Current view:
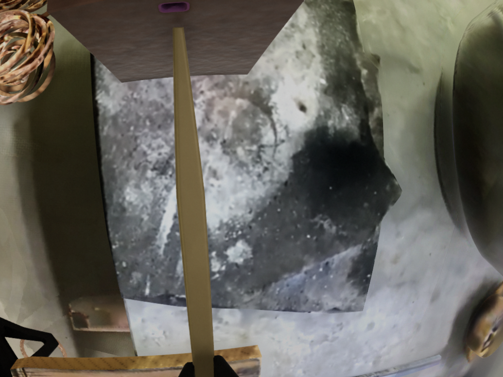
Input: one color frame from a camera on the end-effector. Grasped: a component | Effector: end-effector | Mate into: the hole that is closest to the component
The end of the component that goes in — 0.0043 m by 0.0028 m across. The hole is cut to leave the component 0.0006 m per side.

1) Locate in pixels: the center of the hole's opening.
[174, 7]

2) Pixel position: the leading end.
[178, 27]

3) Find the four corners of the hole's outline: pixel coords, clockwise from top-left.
[160, 4], [187, 2], [187, 10], [161, 12]

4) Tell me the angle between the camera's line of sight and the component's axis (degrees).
74.0

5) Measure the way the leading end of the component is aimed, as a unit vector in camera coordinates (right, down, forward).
[-0.07, -0.91, -0.40]

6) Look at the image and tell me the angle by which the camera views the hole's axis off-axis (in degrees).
61.5

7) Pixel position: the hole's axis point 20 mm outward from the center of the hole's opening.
[178, 92]

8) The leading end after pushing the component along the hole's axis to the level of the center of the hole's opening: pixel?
[177, 21]

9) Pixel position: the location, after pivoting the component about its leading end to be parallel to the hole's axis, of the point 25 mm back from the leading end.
[184, 127]

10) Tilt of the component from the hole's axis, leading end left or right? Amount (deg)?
0.8° left

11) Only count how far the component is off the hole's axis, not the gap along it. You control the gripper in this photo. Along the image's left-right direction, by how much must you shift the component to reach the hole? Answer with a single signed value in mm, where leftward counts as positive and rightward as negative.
+1 mm

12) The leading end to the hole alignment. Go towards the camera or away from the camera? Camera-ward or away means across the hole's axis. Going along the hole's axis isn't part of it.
Towards

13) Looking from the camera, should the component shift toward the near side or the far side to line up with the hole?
Near side

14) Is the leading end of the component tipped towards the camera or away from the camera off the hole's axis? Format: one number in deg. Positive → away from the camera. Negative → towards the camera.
-8.5

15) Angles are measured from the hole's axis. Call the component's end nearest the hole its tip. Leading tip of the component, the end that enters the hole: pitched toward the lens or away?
Toward the lens
